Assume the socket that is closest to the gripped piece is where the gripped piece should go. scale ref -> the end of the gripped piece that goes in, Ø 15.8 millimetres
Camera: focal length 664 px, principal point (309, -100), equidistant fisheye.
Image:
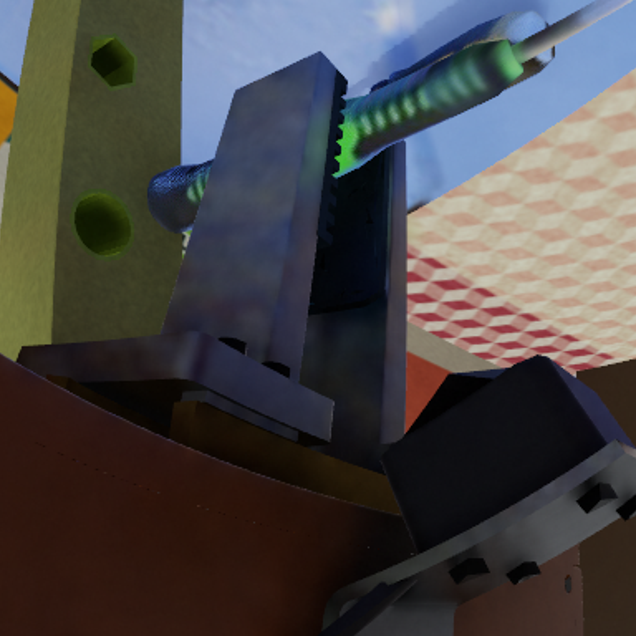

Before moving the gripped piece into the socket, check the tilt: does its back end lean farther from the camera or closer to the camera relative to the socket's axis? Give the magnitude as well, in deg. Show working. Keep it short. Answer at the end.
Leading end at (163, 205)
50 mm back along its center line: (330, 140)
If it were straight, that would be at (314, 145)
The difference has a component of 19.3 px farther from the camera
At about 2.82 px/mm, that's 19.3 / 2.82 = 6.8 mm
Its back end leans asin(6.8 / 50) = 8° that way, so its leading end points closer to the camera
Answer: Farther, 8°
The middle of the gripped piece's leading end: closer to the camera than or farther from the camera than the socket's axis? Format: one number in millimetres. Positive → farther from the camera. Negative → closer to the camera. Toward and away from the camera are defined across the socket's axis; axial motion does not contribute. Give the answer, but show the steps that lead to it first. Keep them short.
Leading end at (163, 205), socket at (103, 224)
Gap along the axis ≈ 23.3 mm
Pushed straight in, it lands at (112, 223)
Its miss has a component of 8.5 px farther from the camera
Scale that way ≈ 2.95 px/mm
Offset = 8.5 / 2.95 = 2.9 mm
Answer: 2.9
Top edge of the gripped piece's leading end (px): (153, 180)
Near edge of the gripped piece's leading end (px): (145, 212)
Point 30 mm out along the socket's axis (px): (170, 200)
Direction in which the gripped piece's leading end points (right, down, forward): [-0.81, 0.50, 0.32]
